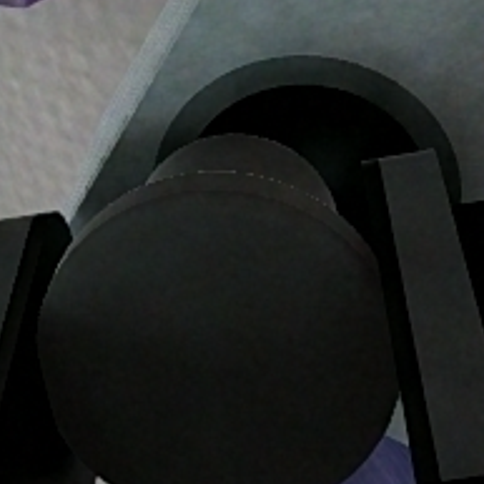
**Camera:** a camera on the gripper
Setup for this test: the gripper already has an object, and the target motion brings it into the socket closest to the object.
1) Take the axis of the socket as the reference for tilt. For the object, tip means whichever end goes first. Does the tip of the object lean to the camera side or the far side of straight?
It leans to the far side, by 8°.

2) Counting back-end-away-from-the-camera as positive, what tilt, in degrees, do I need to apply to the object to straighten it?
8 degrees

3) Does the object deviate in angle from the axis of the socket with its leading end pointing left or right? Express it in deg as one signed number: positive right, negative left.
-1

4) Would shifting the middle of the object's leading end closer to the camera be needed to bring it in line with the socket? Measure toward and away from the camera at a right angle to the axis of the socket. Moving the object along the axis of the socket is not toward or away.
yes

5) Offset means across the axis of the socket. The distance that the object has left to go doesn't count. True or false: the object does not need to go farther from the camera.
True
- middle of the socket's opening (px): (305, 195)
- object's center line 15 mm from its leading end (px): (227, 294)
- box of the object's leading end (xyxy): [136, 129, 338, 316]
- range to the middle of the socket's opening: 12.2 cm
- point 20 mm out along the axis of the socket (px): (298, 314)
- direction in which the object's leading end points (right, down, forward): [0.06, -0.25, 0.97]
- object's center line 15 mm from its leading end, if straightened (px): (223, 314)
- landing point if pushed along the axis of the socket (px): (238, 214)
